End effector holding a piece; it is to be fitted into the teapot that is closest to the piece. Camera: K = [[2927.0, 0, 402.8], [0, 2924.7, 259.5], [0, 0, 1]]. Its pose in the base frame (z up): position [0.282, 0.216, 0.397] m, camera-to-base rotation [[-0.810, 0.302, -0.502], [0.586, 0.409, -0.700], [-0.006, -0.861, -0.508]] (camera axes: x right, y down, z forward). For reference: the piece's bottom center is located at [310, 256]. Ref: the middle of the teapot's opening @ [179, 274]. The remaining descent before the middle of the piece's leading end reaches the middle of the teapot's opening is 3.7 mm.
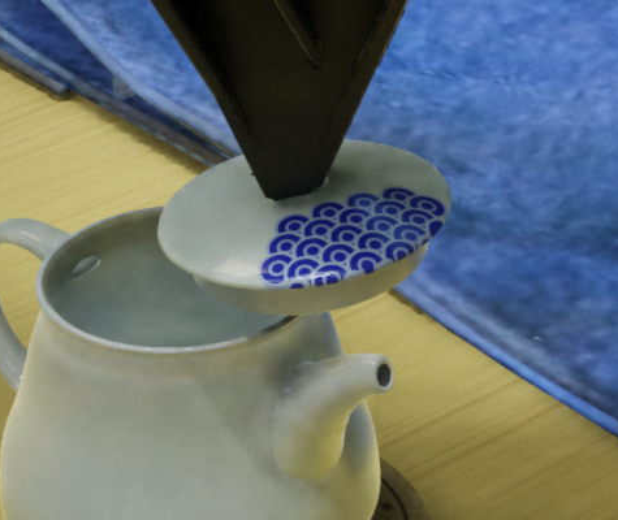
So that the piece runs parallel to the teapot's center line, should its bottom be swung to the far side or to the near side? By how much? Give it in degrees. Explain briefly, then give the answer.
Bottom at [310, 256]
10 mm back along its center line: [304, 216]
If it were straight, that would be at [309, 216]
The difference has a component of 0.5 px to the far side
At about 2.31 px/mm, that's 0.5 / 2.31 = 0.2 mm
Its rear end leans asin(0.2 / 10) = 1° that way, so its bottom points to the near side
So: far side, 1°

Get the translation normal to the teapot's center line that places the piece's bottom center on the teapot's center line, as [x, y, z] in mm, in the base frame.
[23.8, -15.7, 0.0]

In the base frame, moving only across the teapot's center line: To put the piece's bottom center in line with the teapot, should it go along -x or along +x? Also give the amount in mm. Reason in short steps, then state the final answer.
Move right ≈ -28.5 mm, along [-0.85, 0.53, 0.00]
Move to the far side ≈ 0.6 mm, along [-0.53, -0.85, 0.00]
x: -28.5 × -0.85 + 0.6 × -0.53 = 23.9 mm
So: +x, 23.9 mm

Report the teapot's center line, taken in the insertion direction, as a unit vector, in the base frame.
[0.00, 0.00, -1.00]

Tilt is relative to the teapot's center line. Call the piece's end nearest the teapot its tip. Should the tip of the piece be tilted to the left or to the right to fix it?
The tip should be tilted to the left.

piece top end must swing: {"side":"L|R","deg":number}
{"side":"R","deg":6}

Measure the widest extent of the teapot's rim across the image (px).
269 px

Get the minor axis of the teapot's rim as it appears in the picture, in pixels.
137 px

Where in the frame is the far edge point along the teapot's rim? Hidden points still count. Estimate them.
[179, 208]

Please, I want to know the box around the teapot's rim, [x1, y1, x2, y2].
[44, 208, 313, 345]

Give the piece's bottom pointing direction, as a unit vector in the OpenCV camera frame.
[0.11, 0.86, 0.49]

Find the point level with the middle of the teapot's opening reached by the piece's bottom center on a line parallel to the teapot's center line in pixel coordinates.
[310, 270]

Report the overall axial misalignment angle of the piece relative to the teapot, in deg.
6°
